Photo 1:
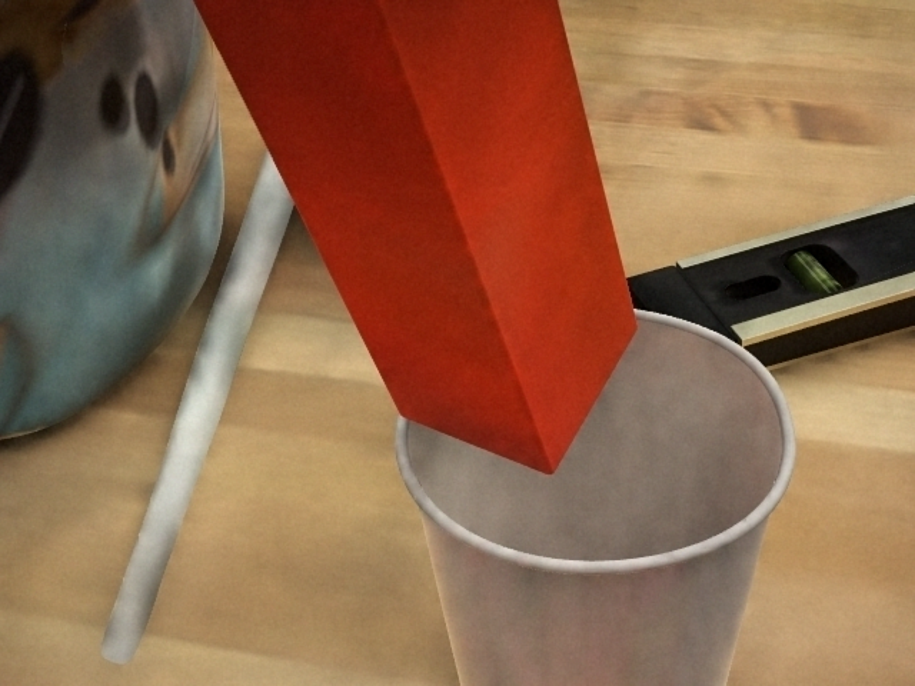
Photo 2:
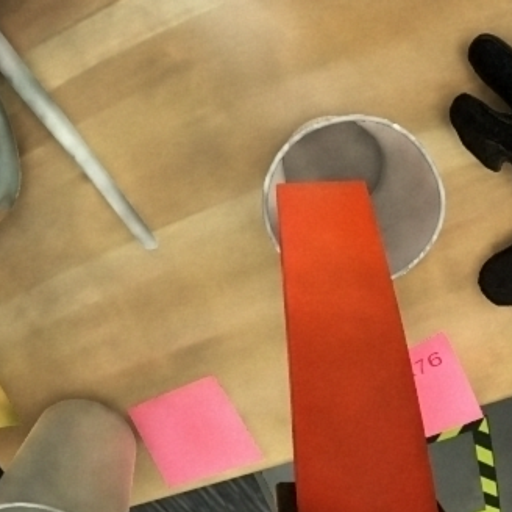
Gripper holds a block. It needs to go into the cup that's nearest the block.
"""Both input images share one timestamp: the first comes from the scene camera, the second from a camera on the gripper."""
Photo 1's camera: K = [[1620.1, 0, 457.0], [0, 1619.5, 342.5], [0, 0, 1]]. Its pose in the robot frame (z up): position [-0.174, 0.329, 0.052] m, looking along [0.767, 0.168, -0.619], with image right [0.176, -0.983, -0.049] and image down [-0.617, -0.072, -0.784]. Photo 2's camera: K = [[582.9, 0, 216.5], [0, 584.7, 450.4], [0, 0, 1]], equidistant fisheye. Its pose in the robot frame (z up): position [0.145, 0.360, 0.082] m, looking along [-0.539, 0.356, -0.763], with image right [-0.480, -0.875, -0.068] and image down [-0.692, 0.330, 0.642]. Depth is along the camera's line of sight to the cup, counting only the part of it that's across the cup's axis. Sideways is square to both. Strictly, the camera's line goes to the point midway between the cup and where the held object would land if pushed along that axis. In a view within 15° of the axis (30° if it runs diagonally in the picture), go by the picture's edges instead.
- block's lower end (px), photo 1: (519, 372)
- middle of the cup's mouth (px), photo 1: (594, 424)
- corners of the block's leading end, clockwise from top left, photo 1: (489, 275), (640, 327), (552, 478), (399, 417)
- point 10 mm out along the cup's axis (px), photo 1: (594, 385)
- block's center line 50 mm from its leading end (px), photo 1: (463, 219)
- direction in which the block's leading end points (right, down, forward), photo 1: [0.23, 0.55, 0.81]
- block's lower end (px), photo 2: (320, 217)
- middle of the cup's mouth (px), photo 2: (356, 206)
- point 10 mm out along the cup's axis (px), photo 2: (359, 213)
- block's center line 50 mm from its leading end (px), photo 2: (334, 303)
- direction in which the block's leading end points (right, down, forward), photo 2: [0.02, -0.87, 0.50]
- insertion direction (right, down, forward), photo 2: [0.07, -0.64, 0.76]
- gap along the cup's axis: 8.3 mm
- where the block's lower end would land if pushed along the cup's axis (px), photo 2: (318, 211)
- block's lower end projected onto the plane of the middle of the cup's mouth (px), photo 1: (520, 404)
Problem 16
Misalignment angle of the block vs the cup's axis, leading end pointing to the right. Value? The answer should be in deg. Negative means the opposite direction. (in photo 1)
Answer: 10
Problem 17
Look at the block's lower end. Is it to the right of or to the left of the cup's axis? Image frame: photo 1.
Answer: left
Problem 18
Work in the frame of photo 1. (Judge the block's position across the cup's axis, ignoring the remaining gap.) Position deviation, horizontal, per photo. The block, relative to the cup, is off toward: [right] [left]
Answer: Left
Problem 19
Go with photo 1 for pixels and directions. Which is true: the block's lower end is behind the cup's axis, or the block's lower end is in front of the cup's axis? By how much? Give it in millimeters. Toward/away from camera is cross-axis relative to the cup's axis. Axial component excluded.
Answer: behind, 6.4 mm
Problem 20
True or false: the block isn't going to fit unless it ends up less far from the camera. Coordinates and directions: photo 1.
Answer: True
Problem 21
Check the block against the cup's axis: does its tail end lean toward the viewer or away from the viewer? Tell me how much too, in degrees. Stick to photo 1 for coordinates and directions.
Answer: toward, 18°
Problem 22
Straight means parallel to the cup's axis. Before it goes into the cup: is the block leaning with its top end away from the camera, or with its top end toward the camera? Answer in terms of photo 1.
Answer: toward
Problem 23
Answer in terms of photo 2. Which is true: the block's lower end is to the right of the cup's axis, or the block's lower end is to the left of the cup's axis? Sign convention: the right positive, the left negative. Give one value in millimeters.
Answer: -15.6
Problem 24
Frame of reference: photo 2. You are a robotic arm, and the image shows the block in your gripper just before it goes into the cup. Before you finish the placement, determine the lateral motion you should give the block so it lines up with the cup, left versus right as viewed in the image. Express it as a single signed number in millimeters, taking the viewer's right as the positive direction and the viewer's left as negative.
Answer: +15.6 mm
